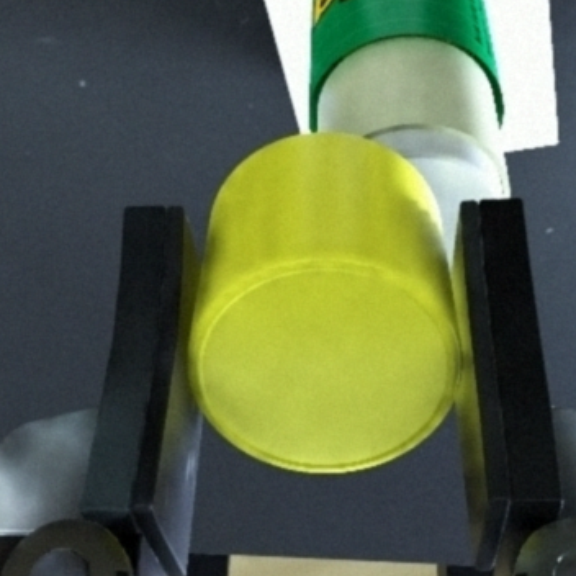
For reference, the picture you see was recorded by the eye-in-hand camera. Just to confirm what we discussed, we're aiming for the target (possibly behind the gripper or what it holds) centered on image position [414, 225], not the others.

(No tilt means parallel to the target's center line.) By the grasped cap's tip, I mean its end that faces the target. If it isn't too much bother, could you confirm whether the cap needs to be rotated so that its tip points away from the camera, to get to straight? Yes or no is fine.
No
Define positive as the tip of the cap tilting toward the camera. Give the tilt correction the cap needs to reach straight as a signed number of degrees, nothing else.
12
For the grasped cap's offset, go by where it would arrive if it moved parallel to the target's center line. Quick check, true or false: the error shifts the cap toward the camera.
True
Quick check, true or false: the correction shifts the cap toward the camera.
False
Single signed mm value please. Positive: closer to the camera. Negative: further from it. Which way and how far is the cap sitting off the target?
3.8
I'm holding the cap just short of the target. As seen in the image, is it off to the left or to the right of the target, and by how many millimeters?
To the left, 11.9 mm
